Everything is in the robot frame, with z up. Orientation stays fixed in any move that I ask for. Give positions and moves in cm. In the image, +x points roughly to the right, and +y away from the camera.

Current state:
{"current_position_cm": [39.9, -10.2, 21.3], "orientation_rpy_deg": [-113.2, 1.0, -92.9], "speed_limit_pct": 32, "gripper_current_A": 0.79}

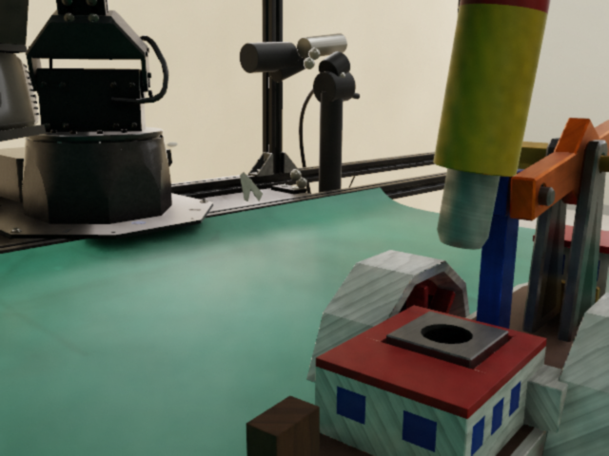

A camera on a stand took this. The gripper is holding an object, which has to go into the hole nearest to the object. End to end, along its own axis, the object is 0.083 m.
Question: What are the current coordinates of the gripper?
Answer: [39.9, -10.2, 21.3]
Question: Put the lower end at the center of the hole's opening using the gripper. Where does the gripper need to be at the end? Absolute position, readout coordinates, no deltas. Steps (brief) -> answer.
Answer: Now at [39.9, -10.2, 21.3]
Move by [-0.2, 0.0, -2.7]
x: 39.9 - 0.2 = 39.7
y: -10.2 + 0.0 = -10.2
z: 21.3 - 2.7 = 18.6
Answer: [39.7, -10.2, 18.6]
